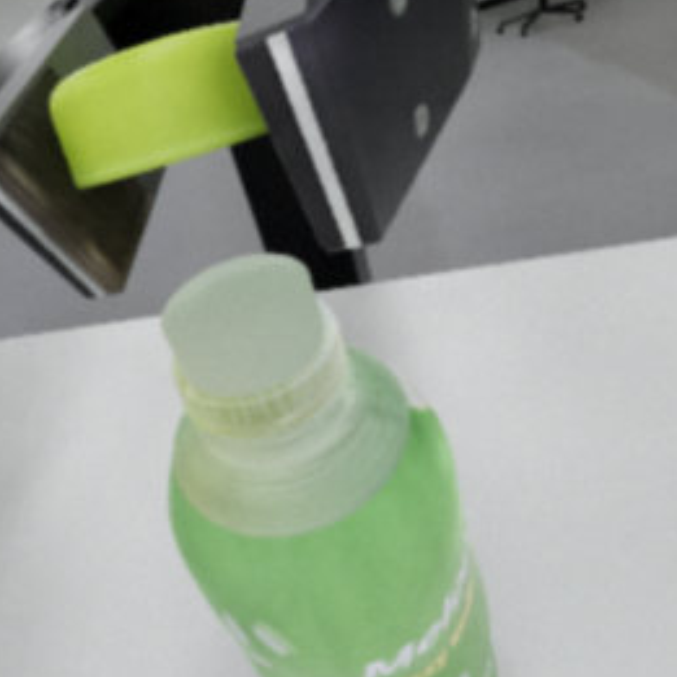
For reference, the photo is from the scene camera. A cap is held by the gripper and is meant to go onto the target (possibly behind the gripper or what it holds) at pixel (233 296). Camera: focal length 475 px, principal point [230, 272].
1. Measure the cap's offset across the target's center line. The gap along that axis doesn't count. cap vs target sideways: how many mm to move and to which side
2.0 mm, left

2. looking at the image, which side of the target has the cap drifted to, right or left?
right

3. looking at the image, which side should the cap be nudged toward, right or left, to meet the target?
left

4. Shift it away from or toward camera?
Away

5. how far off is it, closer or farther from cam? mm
closer, 4.4 mm

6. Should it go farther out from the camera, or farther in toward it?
Farther out from the camera, 4.4 mm.

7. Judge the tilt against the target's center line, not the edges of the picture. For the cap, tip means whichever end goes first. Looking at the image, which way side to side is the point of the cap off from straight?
Left

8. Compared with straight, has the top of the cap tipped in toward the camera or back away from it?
It has tipped 12 degrees back away from the camera.

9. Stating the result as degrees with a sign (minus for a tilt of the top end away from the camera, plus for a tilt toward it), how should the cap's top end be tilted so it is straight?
+12°
